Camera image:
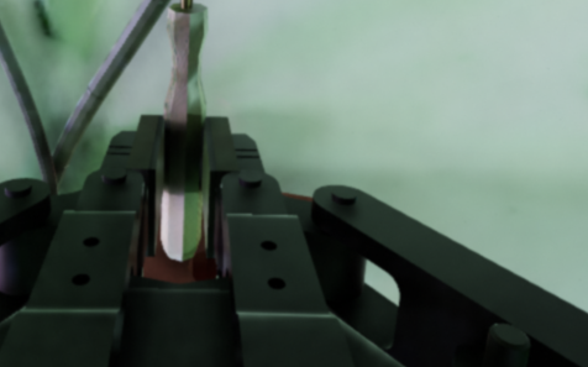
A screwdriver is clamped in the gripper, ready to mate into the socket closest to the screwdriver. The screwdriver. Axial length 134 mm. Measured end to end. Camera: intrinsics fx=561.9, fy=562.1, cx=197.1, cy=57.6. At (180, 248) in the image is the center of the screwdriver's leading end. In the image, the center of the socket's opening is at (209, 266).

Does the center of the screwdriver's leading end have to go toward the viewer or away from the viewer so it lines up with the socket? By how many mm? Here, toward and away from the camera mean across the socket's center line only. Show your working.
Leading end at (180, 248), socket at (209, 266)
Gap along the axis ≈ 3.0 mm
Pushed straight in, it lands at (180, 256)
Its miss has a component of 10.0 px away from the viewer
Scale that way ≈ 2.41 px/mm
Offset = 10.0 / 2.41 = 4.1 mm
Final answer: Toward, 4.1 mm
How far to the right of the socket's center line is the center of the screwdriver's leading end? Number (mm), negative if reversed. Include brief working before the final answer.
Leading end at (180, 248), socket at (209, 266)
Gap along the axis ≈ 3.0 mm
Pushed straight in, it lands at (180, 256)
Its miss has a component of 29.0 px to the left
Scale that way ≈ 3.32 px/mm
Offset = 29.0 / 3.32 = 8.7 mm
Final answer: -8.7
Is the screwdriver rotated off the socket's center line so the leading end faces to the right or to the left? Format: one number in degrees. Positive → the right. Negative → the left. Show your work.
Leading end at (180, 248)
50 mm back along its center line: (183, 99)
If it were straight, that would be at (178, 102)
The difference has a component of 4.8 px to the right
At about 3.72 px/mm, that's 4.8 / 3.72 = 1.3 mm
Its tail end leans asin(1.3 / 50) = 1° that way, so its leading end points to the left
Final answer: -1
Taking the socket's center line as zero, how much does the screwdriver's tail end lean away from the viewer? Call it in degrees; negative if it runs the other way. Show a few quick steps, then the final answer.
If it were straight, the screwdriver would be seen about 48° from end-on
It's seen about 50° from end-on
Its tail end leans 50 - 48 = 2° away from the viewer, so its leading end points toward the viewer
Final answer: 2
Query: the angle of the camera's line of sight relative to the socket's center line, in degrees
46 degrees
